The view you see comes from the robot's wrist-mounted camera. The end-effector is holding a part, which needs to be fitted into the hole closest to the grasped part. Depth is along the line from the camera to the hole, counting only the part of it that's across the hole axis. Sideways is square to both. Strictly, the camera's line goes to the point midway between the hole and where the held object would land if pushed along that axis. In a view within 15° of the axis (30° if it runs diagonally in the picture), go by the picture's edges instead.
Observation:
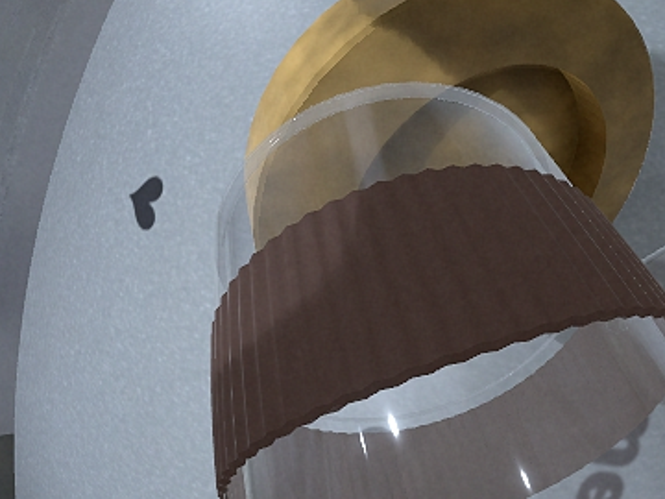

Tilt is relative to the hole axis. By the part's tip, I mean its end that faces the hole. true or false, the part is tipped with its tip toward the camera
false
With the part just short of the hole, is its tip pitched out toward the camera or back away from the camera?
Back away from the camera
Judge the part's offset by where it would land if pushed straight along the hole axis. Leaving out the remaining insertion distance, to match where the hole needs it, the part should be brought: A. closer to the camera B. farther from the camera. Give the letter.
B
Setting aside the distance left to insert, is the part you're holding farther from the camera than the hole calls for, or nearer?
Nearer
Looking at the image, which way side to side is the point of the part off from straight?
Right
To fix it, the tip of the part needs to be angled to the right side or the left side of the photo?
It needs to be angled to the left side.
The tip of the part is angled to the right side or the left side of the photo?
It is angled to the right side.
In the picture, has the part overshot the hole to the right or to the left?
It has overshot to the left.
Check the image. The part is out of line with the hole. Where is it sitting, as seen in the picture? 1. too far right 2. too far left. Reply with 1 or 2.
2
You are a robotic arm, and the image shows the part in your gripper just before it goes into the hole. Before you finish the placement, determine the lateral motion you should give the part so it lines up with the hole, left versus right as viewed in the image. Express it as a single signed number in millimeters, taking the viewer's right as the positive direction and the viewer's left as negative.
+23.4 mm
